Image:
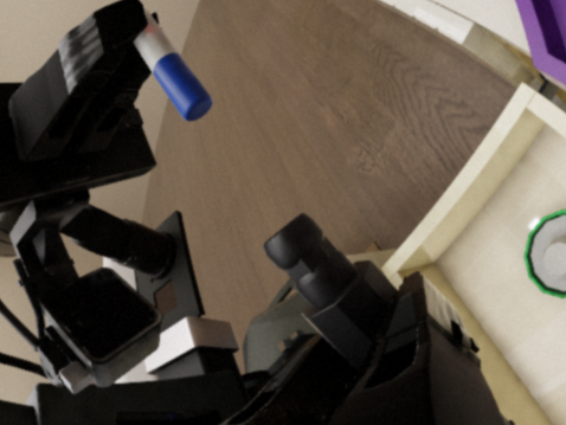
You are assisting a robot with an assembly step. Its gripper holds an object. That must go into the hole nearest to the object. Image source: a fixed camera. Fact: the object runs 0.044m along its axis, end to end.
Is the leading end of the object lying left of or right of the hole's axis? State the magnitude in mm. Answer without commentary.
Right, 1.7 mm
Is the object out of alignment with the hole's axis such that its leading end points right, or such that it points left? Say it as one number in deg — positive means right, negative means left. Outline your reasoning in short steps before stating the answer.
Leading end at [200, 111]
30 mm back along its center line: [147, 35]
If it were straight, that would be at [146, 34]
The difference has a component of 0.2 px left
At about 3.51 px/mm, that's 0.2 / 3.51 = 0.1 mm
Its back end leans asin(0.1 / 30) = 0° that way
Answer: 0
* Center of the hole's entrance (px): [283, 228]
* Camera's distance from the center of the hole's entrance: 8.0 cm
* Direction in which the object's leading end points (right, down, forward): [0.65, 0.75, -0.14]
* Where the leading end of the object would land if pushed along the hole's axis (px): [288, 224]
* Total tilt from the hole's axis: 1°
